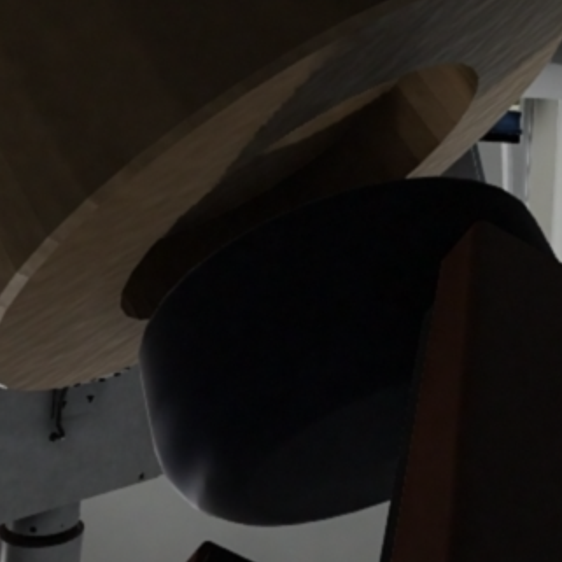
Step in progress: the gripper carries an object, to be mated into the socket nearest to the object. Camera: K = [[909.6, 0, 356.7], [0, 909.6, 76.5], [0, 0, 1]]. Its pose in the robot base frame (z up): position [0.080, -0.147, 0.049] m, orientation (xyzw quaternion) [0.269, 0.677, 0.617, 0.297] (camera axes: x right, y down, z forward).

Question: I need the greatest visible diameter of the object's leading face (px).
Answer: 418
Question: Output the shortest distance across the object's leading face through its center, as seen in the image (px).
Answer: 193
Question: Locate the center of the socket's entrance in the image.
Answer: (310, 197)
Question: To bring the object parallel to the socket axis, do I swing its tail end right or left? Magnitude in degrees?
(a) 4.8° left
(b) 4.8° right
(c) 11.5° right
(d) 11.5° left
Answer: c
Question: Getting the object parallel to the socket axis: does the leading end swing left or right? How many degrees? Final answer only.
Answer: 11.5° left
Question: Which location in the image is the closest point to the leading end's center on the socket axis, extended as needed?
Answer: (369, 285)
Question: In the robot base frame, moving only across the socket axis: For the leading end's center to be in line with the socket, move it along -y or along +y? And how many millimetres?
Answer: 1.3 mm +y
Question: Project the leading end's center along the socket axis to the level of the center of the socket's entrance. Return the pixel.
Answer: (287, 214)
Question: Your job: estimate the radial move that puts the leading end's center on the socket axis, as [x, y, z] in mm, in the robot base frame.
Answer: [-1.4, 1.3, -1.6]
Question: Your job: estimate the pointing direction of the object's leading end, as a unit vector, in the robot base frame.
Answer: [0.68, 0.12, -0.72]
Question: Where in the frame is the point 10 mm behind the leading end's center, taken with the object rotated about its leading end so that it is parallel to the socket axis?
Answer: (415, 410)
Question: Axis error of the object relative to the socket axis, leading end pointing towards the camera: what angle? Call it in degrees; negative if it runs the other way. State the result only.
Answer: -19.3
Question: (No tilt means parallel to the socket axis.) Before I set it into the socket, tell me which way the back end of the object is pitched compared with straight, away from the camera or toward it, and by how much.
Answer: Toward the camera by 19.3°
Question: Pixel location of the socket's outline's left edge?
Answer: (132, 318)
